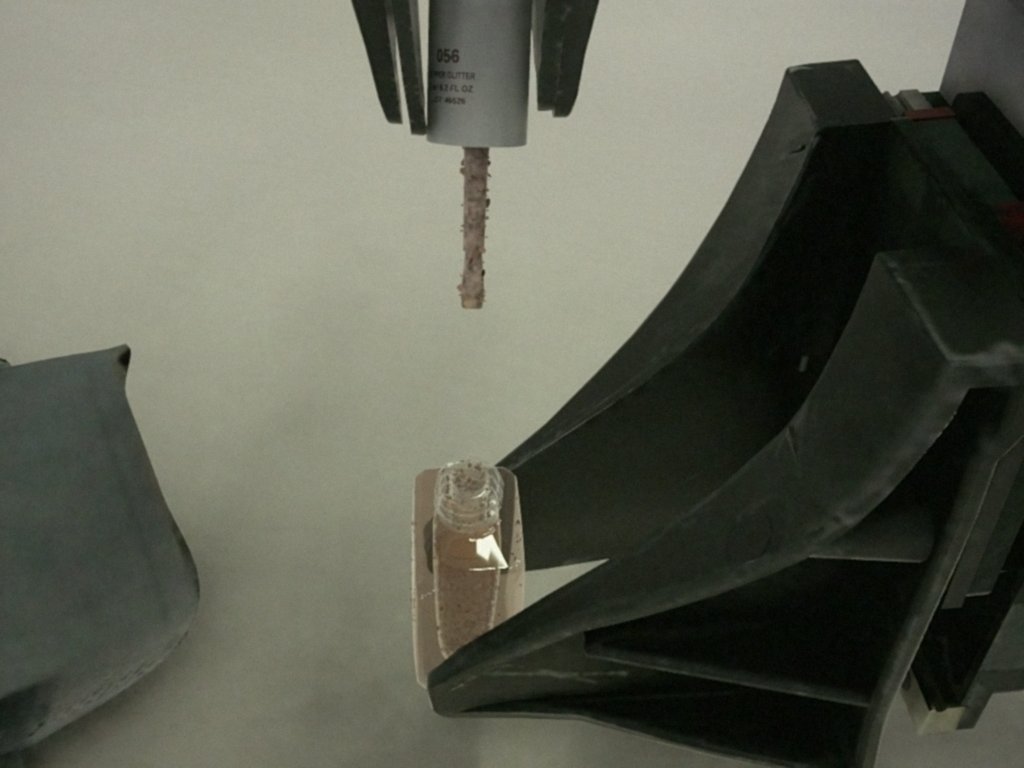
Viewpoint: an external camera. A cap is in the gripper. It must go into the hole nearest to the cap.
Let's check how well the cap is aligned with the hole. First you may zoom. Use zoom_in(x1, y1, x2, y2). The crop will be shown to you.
zoom_in(290, 110, 810, 630)
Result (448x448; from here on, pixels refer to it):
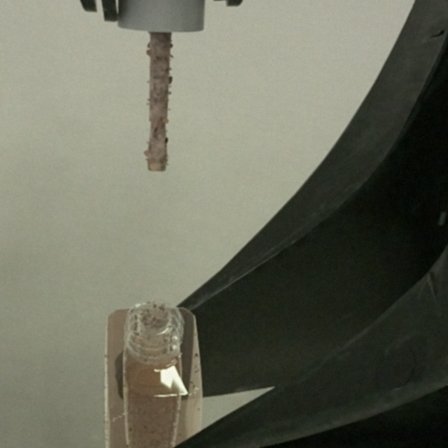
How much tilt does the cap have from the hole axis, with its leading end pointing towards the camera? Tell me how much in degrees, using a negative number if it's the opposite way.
25
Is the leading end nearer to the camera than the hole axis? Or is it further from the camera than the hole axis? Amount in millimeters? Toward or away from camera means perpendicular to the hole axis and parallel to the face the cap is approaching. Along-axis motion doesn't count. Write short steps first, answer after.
Leading end at (156, 172), hole at (154, 315)
Gap along the axis ≈ 35.2 mm
Pushed straight in, it lands at (154, 309)
Its miss has a component of 6.5 px further from the camera
Scale that way ≈ 3.64 px/mm
Offset = 6.5 / 3.64 = 1.8 mm
=> further, 1.8 mm
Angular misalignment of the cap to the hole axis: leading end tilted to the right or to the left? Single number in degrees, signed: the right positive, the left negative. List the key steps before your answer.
Leading end at (156, 172)
20 mm back along its center line: (159, 58)
If it were straight, that would be at (157, 76)
The difference has a component of 1.6 px to the right
At about 6.0 px/mm, that's 1.6 / 6.0 = 0.3 mm
Its top leans asin(0.3 / 20) = 1° that way, so its leading end points to the left
=> -1
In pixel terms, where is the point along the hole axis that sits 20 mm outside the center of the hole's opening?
(155, 242)
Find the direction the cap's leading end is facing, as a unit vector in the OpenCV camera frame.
[-0.04, 0.96, 0.29]
